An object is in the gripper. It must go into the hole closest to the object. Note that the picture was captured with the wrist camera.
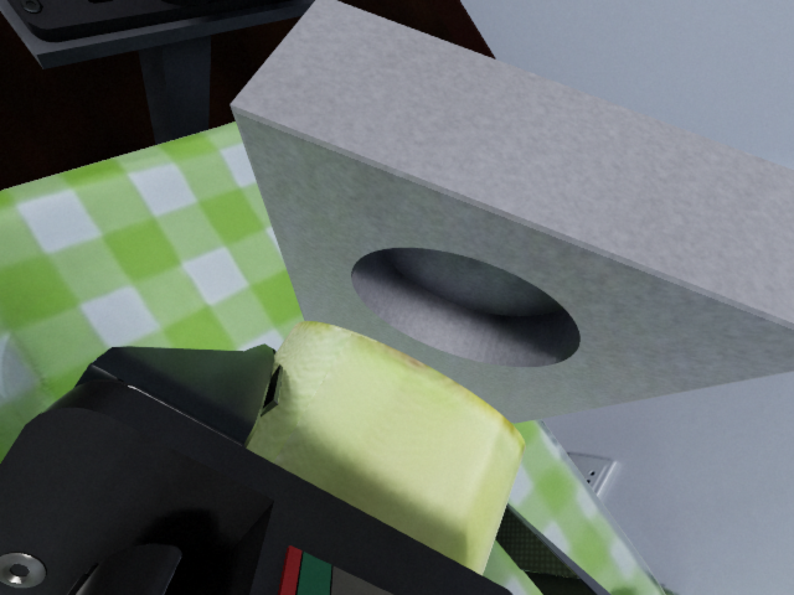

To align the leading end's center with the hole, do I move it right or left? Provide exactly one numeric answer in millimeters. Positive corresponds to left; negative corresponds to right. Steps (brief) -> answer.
Leading end at (402, 390), hole at (455, 317)
Gap along the axis ≈ 33.5 mm
Pushed straight in, it lands at (434, 305)
Its miss has a component of 24.5 px left
Scale that way ≈ 2.69 px/mm
Offset = 24.5 / 2.69 = 9.1 mm
Answer: -9.1
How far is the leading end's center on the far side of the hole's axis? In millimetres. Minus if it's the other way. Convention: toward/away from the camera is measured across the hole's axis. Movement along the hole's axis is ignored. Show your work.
Leading end at (402, 390), hole at (455, 317)
Gap along the axis ≈ 33.5 mm
Pushed straight in, it lands at (434, 305)
Its miss has a component of 4.5 px toward the camera
Scale that way ≈ 1.08 px/mm
Offset = 4.5 / 1.08 = 4.2 mm
Answer: -4.2
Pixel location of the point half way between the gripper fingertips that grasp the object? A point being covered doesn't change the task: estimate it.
(363, 429)
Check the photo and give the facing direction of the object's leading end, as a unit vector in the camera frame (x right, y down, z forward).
[0.46, -0.80, 0.39]
